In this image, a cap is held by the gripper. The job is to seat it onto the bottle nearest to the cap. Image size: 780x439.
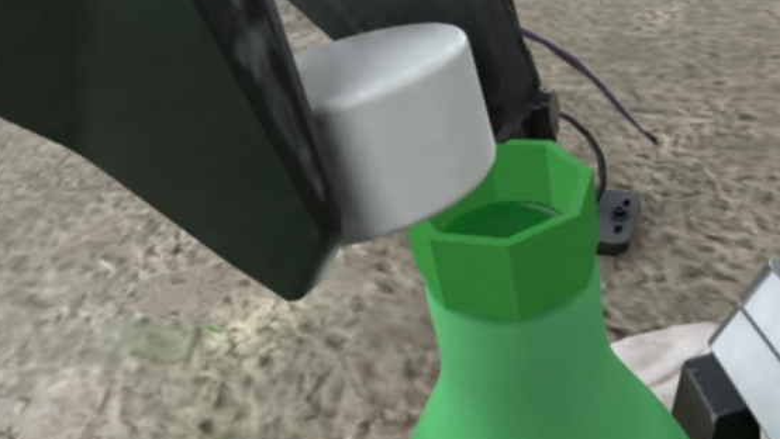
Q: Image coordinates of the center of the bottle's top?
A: (495, 185)

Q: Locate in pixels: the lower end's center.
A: (375, 181)

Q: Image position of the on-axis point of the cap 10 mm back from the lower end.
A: (350, 105)

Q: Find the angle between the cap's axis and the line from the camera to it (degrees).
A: 66.8

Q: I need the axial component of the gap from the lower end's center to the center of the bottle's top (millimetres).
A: 5.9

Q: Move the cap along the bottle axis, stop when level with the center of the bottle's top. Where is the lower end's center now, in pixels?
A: (386, 220)

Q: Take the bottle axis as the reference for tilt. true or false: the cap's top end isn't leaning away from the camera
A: false

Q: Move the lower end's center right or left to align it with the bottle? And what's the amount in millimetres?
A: 14.4 mm right

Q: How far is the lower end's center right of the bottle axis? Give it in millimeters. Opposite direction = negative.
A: -14.4

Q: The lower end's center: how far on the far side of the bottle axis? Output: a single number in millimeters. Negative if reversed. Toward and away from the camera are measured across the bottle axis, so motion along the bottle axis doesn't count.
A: -2.5

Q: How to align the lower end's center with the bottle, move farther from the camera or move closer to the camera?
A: farther

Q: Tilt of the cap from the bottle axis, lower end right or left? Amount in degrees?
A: 4.1° right

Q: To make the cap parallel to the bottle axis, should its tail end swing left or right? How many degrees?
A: 4.1° right

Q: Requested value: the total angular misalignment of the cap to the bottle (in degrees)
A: 8.6
